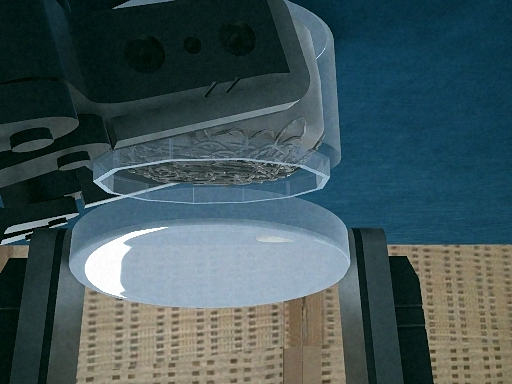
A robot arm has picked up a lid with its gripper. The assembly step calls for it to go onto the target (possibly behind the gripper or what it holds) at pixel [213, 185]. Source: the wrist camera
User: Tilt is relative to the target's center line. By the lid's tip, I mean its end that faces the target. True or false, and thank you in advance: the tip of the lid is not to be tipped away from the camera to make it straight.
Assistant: True
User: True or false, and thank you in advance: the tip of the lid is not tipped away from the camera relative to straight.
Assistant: False
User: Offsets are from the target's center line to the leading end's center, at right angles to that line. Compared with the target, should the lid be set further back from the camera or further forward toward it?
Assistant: Further back
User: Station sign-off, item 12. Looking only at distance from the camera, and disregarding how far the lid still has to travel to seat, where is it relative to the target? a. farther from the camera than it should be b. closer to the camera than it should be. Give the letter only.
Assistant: b
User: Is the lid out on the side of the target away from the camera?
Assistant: No
